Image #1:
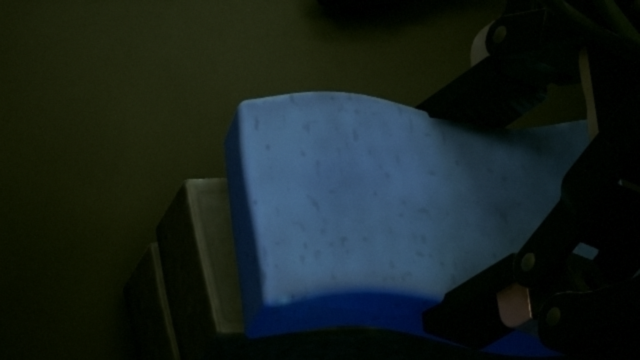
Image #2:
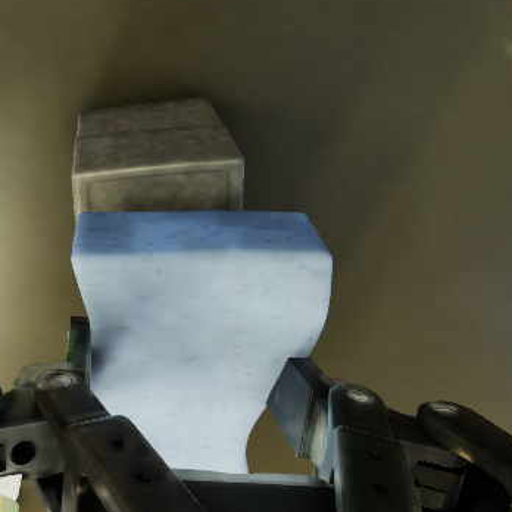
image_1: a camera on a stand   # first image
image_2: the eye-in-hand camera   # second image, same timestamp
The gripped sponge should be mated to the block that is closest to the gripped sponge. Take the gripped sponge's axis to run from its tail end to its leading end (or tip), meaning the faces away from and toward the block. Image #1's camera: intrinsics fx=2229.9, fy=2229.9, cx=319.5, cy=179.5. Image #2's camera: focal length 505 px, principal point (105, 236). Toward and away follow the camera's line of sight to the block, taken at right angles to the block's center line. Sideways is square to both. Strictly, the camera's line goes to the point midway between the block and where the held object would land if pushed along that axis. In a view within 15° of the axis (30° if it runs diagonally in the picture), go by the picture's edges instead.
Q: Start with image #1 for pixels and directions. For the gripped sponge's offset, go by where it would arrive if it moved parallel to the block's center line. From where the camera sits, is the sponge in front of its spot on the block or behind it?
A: in front

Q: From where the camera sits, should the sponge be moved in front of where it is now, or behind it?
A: behind

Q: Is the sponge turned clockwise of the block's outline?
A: Yes.

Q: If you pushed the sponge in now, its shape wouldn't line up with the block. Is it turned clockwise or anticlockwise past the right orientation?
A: It's turned clockwise past it.

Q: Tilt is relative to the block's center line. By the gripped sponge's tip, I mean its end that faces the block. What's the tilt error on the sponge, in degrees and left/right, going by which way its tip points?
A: 4° right

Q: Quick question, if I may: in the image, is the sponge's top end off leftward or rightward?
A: It is off 4° leftward.

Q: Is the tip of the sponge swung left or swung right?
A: It's swung right.

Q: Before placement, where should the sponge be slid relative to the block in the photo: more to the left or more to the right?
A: It should be slid more to the left.

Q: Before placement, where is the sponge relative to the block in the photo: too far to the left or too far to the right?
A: It's too far to the right.
